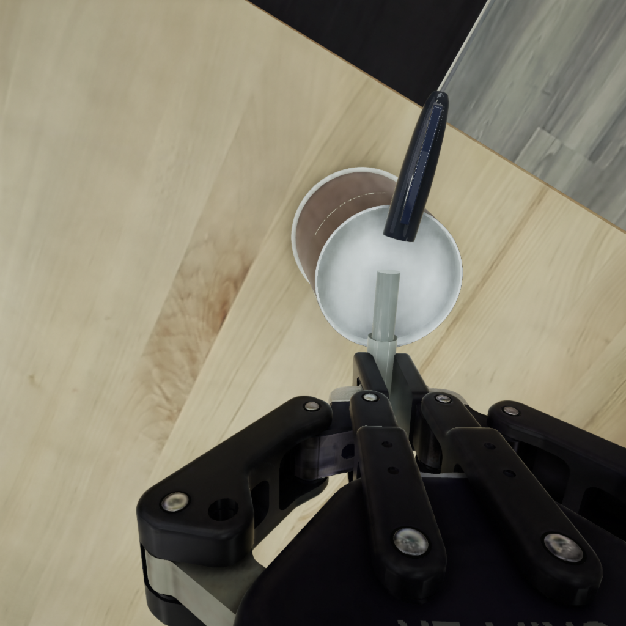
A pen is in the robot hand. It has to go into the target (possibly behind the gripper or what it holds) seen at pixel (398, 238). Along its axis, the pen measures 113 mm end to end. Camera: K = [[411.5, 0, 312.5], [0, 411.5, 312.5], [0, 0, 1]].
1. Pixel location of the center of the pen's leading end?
(388, 271)

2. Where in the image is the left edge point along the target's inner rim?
(384, 234)

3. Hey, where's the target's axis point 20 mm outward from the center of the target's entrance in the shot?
(383, 287)

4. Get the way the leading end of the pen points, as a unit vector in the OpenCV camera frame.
[0.04, -0.96, -0.29]

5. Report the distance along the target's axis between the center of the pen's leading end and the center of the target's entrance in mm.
12.8 mm

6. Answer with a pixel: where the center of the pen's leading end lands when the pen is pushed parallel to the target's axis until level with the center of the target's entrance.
(398, 238)

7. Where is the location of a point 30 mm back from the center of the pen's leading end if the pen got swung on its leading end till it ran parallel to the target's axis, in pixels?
(368, 341)

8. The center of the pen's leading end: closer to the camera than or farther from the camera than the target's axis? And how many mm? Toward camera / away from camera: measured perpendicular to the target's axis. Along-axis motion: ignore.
Can't tell exactly from this view: somewhere between 15.0 mm closer and 0.0 mm. A closer look or another angle would help.
